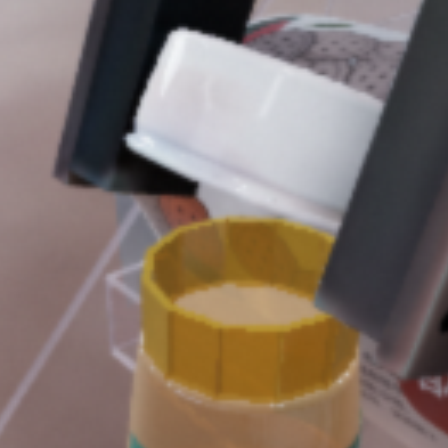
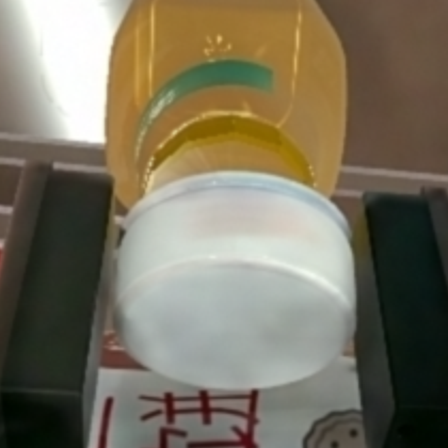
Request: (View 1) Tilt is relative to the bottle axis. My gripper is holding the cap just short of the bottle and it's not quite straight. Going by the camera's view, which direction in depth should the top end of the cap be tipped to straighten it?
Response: Toward the camera

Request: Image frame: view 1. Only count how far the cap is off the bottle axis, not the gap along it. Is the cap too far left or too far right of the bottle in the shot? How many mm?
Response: Left, 1 mm

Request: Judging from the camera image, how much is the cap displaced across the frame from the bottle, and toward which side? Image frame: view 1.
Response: 1 mm toward the left

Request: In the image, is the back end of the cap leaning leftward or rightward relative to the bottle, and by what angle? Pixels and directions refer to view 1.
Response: Rightward, 20°

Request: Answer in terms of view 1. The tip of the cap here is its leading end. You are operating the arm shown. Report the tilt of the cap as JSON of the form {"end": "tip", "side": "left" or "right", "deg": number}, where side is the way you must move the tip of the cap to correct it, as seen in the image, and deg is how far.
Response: {"end": "tip", "side": "right", "deg": 20}
